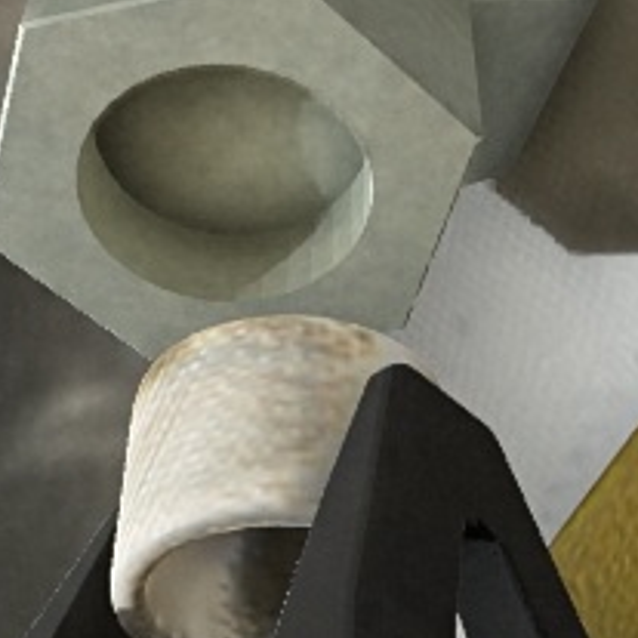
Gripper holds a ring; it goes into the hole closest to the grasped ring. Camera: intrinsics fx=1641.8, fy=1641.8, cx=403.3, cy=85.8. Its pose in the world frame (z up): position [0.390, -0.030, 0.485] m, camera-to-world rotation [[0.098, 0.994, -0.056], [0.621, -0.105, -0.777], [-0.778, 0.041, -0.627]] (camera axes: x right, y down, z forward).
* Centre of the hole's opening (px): [224, 188]
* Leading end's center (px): [292, 412]
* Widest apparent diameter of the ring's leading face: 313 px
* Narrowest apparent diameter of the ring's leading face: 190 px
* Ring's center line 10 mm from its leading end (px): [288, 504]
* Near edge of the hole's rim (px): [233, 64]
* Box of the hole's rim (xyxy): [75, 65, 371, 301]
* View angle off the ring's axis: 53°
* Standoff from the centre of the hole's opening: 31.5 mm
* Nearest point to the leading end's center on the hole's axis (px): [200, 392]
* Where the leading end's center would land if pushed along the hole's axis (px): [302, 208]
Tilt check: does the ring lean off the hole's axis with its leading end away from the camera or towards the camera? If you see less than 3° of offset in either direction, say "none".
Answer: Towards
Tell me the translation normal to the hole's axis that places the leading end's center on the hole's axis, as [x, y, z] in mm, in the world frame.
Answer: [-3.0, -3.7, 7.5]
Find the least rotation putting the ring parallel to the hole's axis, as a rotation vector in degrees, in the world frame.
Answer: [-1, -5, 7]
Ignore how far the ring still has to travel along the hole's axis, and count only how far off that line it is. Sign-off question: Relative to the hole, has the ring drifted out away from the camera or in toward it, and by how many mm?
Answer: Out away from the camera, 1.8 mm
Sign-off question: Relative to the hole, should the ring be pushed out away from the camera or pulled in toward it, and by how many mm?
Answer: In toward the camera, 1.8 mm
